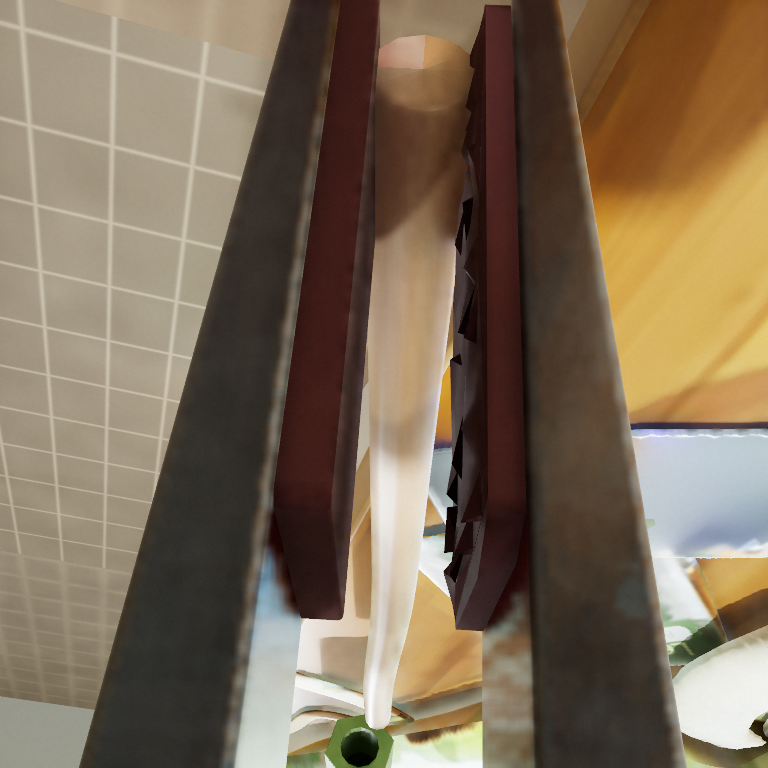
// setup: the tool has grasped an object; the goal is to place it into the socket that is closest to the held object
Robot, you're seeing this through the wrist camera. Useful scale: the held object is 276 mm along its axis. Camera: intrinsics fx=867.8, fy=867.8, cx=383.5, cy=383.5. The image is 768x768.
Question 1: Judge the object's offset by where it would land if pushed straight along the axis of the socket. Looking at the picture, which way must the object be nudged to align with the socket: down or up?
Down
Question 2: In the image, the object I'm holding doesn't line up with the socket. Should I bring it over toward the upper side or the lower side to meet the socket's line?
lower
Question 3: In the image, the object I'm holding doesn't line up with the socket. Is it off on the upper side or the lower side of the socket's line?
upper
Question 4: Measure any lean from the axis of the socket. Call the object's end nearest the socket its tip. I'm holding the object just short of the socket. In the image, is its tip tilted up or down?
Up
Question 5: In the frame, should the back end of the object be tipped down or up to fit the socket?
up
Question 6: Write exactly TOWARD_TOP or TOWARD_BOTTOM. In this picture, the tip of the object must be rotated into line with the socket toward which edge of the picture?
TOWARD_BOTTOM
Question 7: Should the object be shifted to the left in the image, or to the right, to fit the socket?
It should be shifted to the left.
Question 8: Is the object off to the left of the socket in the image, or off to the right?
It's off to the right.
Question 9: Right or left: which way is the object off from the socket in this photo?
It's off to the right.
